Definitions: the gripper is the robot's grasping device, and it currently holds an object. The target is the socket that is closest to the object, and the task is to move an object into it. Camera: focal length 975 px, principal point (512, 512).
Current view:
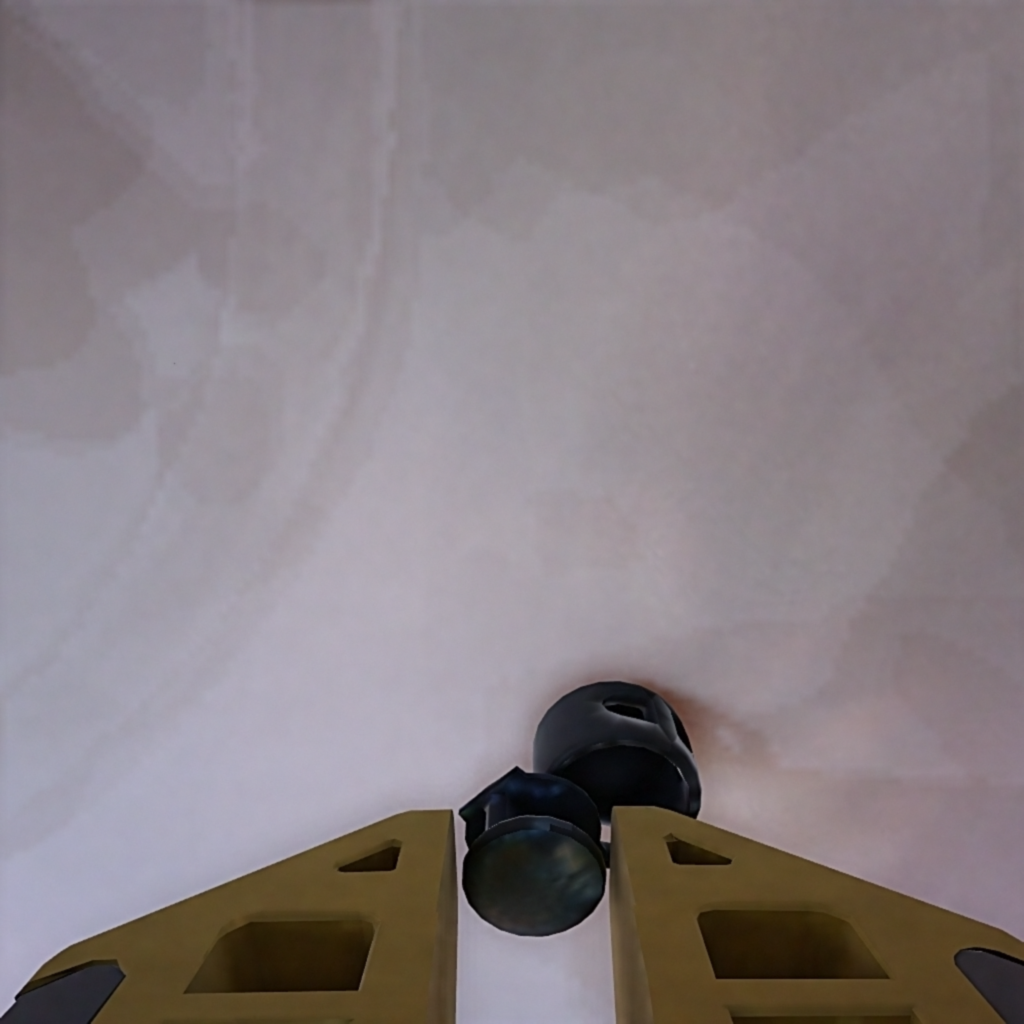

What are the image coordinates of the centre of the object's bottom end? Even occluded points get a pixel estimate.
(532, 826)

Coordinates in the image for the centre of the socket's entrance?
(619, 805)

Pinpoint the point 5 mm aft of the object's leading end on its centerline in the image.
(533, 863)

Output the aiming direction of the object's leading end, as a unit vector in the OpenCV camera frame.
[0.00, -0.38, 0.93]

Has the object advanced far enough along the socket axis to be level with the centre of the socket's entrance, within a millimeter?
Yes

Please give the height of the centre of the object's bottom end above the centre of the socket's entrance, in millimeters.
0.8 mm

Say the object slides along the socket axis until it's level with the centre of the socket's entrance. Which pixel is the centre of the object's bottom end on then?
(532, 821)

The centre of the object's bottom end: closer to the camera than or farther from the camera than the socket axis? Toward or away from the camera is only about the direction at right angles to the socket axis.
Farther

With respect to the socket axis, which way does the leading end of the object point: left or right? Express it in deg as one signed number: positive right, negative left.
1
